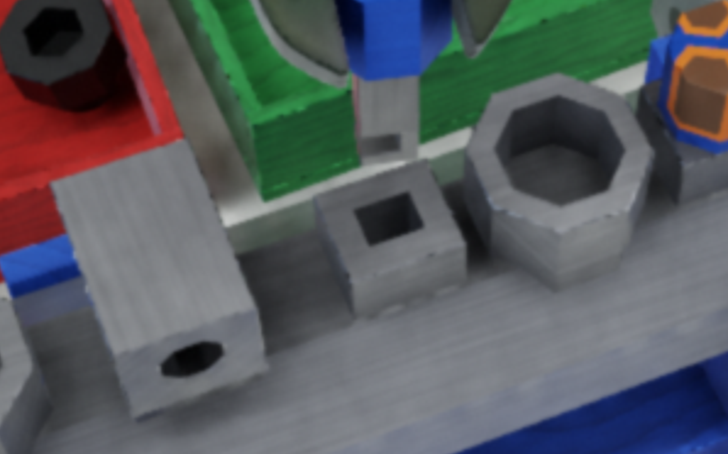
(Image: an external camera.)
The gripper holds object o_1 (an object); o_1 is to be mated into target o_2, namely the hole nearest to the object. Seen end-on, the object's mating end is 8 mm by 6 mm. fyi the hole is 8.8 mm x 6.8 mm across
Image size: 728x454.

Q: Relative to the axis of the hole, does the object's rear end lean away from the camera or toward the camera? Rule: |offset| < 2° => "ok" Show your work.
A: If it were straight, the object would be seen about 33° from end-on
It's seen about 34° from end-on
Its rear end leans 34 - 33 = 1° away from the camera, so its leading end points toward the camera
Final answer: ok
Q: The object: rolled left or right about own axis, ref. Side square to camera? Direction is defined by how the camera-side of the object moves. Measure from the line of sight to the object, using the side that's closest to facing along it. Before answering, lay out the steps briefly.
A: Across its leading end, its midline runs from (357, 149) to (415, 142)
Square to the camera, that would run from (357, 146) to (416, 145)
So it's rolled about 7° right
Final answer: right
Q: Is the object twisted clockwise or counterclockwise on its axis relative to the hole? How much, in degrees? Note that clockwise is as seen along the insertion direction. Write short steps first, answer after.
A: Across its leading end, its midline runs from (357, 149) to (415, 142)
Matched to the hole, that would run from (359, 154) to (414, 136)
So it's rolled about 13° clockwise
Final answer: clockwise, 13°
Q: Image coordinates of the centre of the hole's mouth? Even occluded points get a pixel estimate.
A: (389, 218)
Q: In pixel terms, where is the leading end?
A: (386, 145)
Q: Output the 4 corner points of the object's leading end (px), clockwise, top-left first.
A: (354, 130), (412, 123), (419, 160), (360, 167)
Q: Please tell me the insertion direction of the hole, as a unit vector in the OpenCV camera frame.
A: [-0.04, 0.47, 0.88]
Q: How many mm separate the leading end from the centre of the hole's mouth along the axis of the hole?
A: 20.8 mm
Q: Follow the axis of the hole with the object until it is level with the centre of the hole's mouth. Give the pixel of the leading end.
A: (389, 223)
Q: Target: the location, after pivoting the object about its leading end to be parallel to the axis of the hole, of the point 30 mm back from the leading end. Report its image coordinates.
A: (381, 12)
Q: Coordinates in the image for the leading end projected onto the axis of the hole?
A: (385, 141)
